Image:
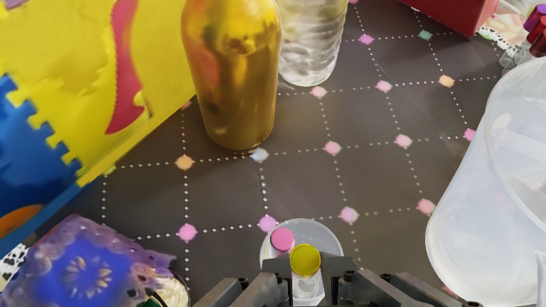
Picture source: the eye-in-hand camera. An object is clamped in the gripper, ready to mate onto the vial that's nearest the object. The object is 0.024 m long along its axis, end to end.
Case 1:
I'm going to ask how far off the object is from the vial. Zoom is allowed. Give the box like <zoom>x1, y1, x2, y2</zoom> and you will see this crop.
<zoom>260, 207, 360, 307</zoom>
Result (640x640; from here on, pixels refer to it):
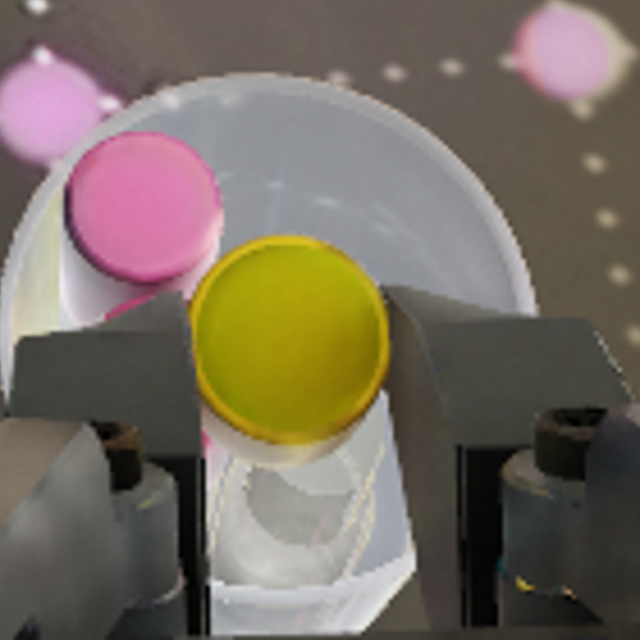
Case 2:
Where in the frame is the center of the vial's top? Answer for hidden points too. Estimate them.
(323, 431)
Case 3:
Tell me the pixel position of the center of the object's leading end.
(278, 370)
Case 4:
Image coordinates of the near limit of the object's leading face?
(248, 463)
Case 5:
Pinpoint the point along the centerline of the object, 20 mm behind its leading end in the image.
(287, 341)
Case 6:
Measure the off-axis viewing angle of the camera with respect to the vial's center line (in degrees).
16°
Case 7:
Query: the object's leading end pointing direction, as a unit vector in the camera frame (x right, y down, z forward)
[0.03, 0.36, 0.93]
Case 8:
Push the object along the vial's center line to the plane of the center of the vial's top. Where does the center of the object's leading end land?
(250, 471)
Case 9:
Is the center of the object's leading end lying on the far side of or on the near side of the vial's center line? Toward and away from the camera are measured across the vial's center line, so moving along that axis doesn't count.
Near side
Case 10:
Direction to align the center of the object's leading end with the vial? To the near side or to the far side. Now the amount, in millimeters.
Far side, 6.1 mm
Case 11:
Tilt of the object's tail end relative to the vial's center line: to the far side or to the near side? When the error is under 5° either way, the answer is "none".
Near side
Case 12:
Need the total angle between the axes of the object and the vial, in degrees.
11°
